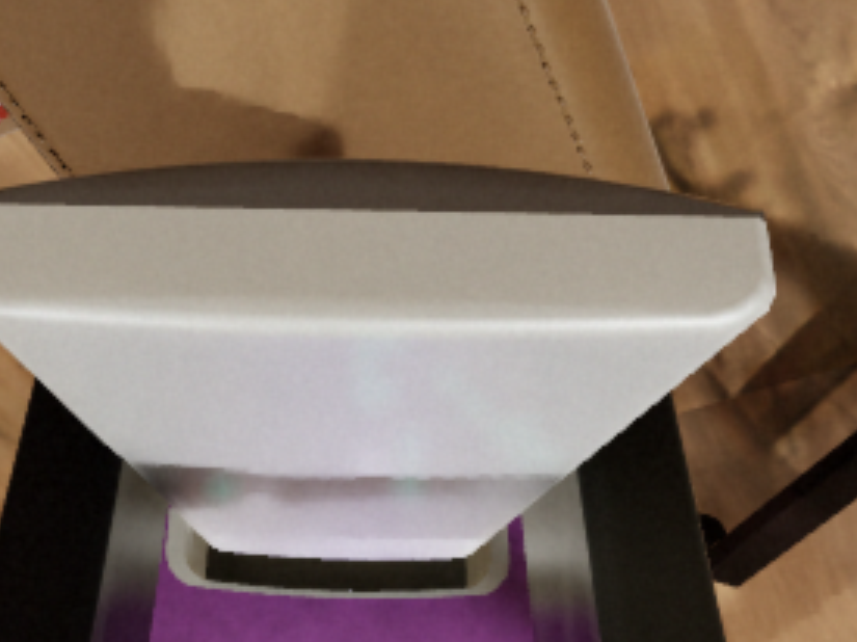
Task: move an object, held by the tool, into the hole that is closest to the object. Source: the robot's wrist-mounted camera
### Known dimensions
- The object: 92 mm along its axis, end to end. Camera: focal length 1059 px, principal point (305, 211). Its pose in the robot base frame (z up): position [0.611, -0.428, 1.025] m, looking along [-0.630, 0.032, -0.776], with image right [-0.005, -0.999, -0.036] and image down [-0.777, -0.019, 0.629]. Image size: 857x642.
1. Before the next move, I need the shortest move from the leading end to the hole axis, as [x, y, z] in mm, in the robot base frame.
[-0.2, 0.5, 0.3]
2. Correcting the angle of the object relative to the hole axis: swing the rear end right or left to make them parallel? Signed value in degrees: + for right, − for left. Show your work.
Leading end at (341, 526)
50 mm back along its center line: (344, 445)
If it were straight, that would be at (348, 411)
The difference has a component of 4.4 px left
At about 13.31 px/mm, that's 4.4 / 13.31 = 0.3 mm
Its rear end leans asin(0.3 / 50) = 0° that way
Final answer: 0
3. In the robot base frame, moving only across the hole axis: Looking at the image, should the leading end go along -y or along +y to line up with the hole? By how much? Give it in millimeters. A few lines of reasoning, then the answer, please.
Move right ≈ -0.5 mm, along [0.01, -1.00, -0.03]
Move toward the bottom of the picture ≈ 0.4 mm, along [-0.42, -0.03, 0.91]
y: -0.5 × -1.0 + 0.4 × -0.03 = 0.5 mm
Final answer: 0.5 mm +y
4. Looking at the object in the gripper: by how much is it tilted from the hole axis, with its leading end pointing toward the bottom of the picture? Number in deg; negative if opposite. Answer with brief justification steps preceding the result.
Leading end at (341, 526)
50 mm back along its center line: (344, 445)
If it were straight, that would be at (348, 411)
The difference has a component of 33.0 px toward the bottom of the picture
At about 13.14 px/mm, that's 33.0 / 13.14 = 2.5 mm
Its rear end leans asin(2.5 / 50) = 3° that way, so its leading end points toward the top of the picture
Final answer: -3
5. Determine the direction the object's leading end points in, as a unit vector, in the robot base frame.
[-0.88, -0.01, -0.47]
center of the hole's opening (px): (337, 537)
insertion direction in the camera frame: [0.02, 0.44, 0.90]
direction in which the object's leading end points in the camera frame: [0.03, 0.39, 0.92]
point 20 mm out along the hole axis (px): (338, 506)
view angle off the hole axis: 9°
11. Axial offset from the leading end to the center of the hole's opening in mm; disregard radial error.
Can't tell exactly when looking along the axis: about 2 to 17 mm. A side view would help.
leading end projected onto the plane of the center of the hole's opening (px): (340, 534)
